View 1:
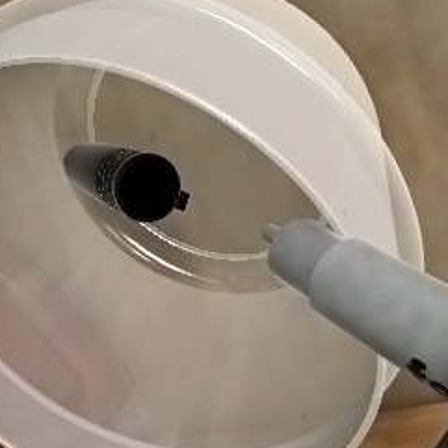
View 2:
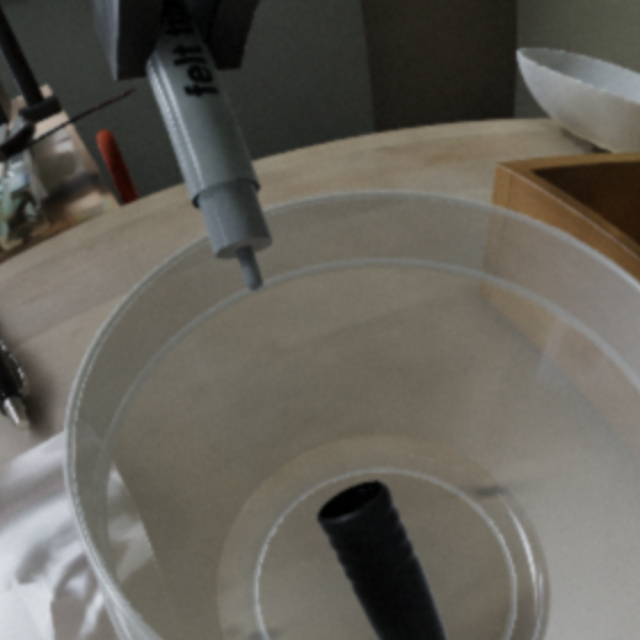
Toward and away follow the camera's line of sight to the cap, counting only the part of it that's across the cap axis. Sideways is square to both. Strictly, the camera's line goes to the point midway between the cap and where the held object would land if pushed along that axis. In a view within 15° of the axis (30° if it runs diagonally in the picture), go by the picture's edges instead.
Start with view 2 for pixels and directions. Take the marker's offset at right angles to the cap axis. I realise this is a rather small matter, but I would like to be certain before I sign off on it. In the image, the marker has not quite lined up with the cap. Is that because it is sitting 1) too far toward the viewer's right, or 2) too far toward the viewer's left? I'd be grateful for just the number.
1
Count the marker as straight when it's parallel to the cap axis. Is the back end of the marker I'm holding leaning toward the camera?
No.
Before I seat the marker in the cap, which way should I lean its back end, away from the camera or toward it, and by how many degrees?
Toward the camera, by 6 degrees.
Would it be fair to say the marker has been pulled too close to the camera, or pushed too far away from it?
pushed
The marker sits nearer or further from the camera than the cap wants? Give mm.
Further, 4 mm.
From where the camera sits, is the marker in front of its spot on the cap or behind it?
behind
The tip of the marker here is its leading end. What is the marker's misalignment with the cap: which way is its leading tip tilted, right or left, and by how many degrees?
Left, 14 degrees
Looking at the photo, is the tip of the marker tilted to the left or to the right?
To the left.
